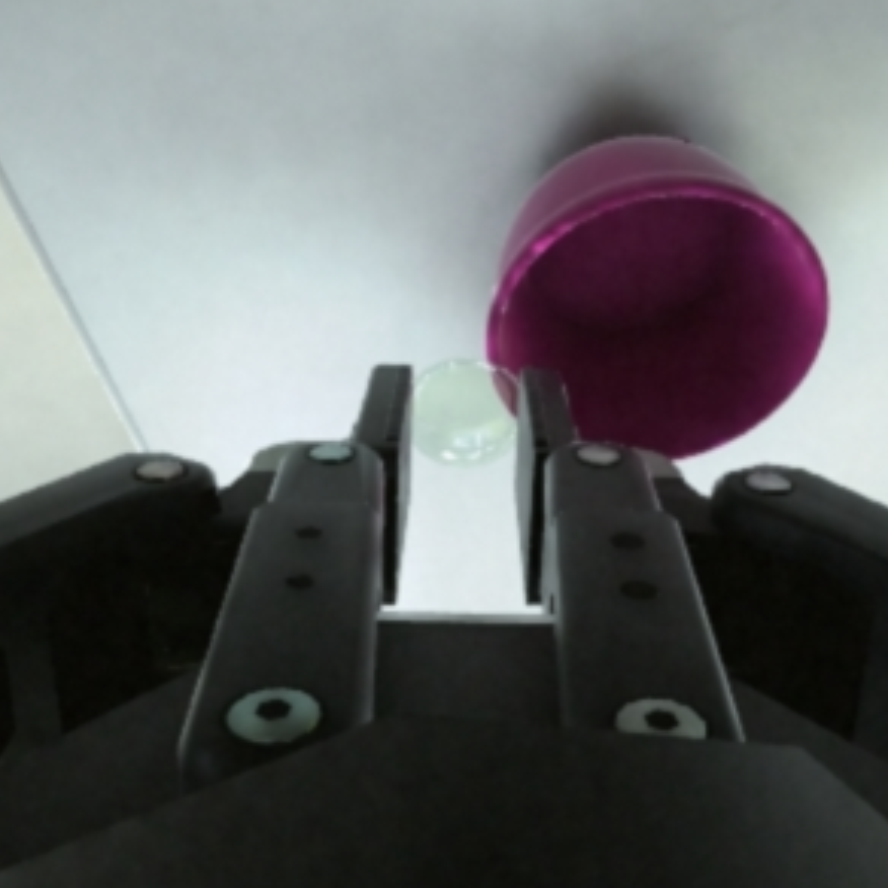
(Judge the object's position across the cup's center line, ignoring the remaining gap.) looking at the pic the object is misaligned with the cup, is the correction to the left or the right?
to the right

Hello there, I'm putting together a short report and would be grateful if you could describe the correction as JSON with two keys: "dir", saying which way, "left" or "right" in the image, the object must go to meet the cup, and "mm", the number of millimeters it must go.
{"dir": "right", "mm": 33}

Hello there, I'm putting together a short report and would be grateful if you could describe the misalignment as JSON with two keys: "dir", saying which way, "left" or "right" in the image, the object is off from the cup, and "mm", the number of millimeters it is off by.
{"dir": "left", "mm": 33}

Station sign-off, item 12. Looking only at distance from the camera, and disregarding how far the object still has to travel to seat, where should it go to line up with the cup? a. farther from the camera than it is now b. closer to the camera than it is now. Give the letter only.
a

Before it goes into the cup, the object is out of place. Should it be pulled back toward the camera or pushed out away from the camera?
Pushed out

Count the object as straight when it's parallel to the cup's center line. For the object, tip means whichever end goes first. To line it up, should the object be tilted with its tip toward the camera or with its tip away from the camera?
Tilt it 6° with its tip toward the camera.
